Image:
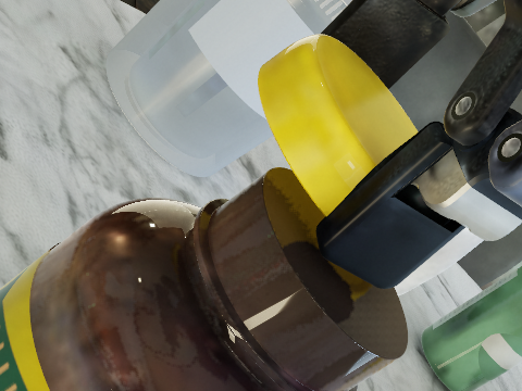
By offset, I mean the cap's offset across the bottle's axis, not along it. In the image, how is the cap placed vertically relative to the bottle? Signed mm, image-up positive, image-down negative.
+17.7 mm
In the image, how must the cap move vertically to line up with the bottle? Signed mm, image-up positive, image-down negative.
-17.7 mm
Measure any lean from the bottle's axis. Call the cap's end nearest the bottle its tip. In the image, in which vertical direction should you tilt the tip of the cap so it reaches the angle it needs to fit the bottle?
Down
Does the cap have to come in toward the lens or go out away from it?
in
